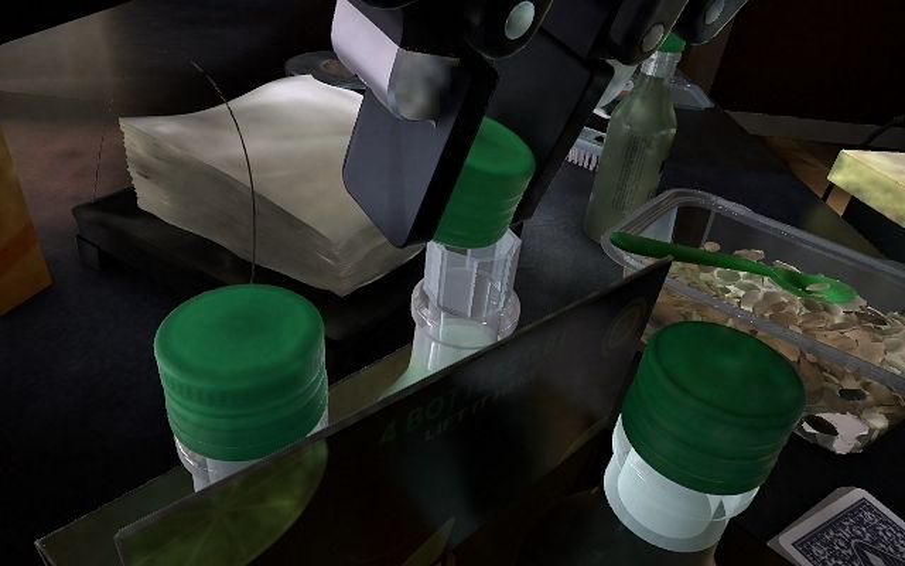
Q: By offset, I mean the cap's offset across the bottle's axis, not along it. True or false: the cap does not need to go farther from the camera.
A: False
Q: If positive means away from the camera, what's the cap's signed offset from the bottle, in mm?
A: -1.8 mm
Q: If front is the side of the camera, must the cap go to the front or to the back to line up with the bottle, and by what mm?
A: To the back, 1.8 mm.
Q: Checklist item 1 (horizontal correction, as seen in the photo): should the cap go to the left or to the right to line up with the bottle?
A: Right
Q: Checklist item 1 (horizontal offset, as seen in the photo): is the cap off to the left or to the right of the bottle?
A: Left
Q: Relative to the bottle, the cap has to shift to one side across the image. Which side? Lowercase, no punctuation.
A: right
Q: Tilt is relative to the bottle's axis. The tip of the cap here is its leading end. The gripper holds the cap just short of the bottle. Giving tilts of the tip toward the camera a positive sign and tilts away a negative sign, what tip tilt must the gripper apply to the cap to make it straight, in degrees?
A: +6°
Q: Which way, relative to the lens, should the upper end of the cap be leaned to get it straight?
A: Away from the lens
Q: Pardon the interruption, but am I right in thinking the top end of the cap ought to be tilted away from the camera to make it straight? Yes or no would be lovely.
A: Yes
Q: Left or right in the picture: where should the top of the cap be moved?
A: Left
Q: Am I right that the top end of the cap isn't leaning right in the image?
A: No
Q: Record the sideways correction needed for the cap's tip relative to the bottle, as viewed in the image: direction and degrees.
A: Right, 14°
